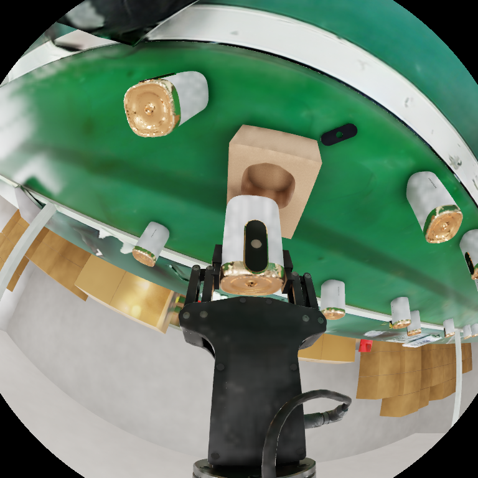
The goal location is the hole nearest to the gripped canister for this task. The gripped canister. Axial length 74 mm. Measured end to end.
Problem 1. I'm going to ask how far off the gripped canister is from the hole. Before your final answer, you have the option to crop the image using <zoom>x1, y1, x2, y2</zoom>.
<zoom>140, 140, 340, 340</zoom>
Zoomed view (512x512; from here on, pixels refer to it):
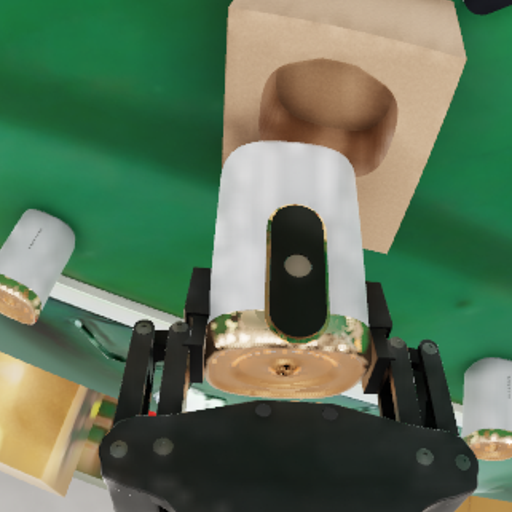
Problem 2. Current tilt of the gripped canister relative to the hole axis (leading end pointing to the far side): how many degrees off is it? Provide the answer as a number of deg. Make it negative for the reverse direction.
-4
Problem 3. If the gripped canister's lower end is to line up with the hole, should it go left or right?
Right
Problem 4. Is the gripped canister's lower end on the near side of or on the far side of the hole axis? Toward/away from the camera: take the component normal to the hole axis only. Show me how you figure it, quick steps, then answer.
Leading end at (286, 185), hole at (326, 123)
Gap along the axis ≈ 19.7 mm
Pushed straight in, it lands at (295, 152)
Its miss has a component of 35.8 px to the far side
Scale that way ≈ 1.98 px/mm
Offset = 35.8 / 1.98 = 18.1 mm
=> Far side
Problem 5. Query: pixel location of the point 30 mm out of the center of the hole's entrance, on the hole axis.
(314, 175)
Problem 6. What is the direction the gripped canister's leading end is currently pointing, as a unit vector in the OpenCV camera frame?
[0.04, -0.84, 0.54]
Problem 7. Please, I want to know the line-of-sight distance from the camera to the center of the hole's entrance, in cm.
19.3 cm
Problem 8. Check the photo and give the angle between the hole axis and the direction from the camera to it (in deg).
37°
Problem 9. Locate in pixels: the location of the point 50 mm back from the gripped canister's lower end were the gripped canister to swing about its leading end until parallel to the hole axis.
(255, 293)
